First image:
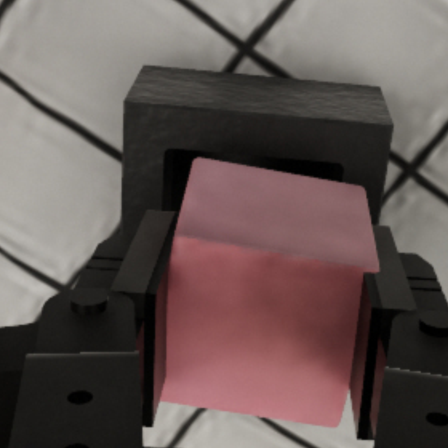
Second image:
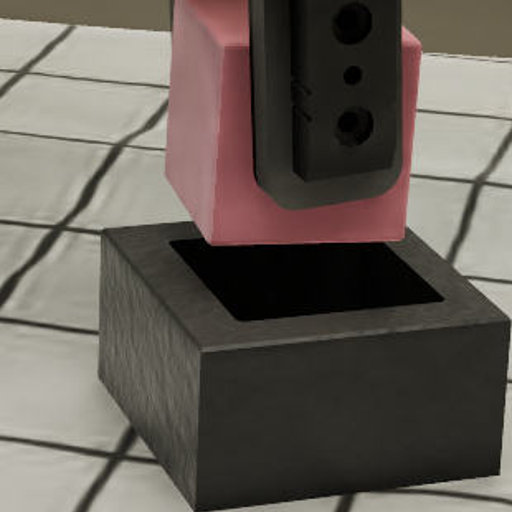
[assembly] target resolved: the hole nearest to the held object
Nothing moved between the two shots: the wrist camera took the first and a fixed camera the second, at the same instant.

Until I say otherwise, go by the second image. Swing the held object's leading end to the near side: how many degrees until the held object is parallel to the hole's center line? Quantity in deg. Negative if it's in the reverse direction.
0
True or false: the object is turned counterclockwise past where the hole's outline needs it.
False
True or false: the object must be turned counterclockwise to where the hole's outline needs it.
True
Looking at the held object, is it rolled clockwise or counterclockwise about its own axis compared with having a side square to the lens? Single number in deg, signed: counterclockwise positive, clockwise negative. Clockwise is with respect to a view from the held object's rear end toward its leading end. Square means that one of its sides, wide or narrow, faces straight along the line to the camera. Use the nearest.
16
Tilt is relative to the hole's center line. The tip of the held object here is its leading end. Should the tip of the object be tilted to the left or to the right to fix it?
The tip should be tilted to the right.
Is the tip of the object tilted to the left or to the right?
The tip is tilted to the left.
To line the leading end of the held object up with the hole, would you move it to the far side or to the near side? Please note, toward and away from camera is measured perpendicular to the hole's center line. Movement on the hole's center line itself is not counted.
Near side
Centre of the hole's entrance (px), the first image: [247, 234]
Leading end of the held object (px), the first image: [265, 243]
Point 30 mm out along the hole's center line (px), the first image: [241, 309]
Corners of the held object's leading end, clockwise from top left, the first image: [194, 154], [366, 185], [330, 325], [170, 298]
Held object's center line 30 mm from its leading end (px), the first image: [261, 330]
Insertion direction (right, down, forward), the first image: [-0.01, -0.39, 0.92]
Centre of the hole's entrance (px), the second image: [303, 270]
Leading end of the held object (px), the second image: [281, 209]
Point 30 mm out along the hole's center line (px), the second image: [312, 92]
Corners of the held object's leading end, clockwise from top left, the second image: [162, 176], [348, 173], [406, 242], [207, 248]
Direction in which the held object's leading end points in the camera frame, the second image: [-0.07, 0.94, 0.33]
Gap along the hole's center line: 0.95 cm
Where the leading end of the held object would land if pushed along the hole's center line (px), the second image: [278, 264]
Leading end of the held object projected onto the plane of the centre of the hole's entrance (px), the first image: [266, 222]
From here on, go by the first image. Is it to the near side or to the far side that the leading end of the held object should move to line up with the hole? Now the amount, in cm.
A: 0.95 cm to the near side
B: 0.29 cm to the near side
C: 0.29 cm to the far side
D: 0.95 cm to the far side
C
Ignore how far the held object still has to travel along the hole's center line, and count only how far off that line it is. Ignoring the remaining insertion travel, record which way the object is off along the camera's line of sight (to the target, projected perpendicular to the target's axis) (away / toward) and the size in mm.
Toward, 2.9 mm
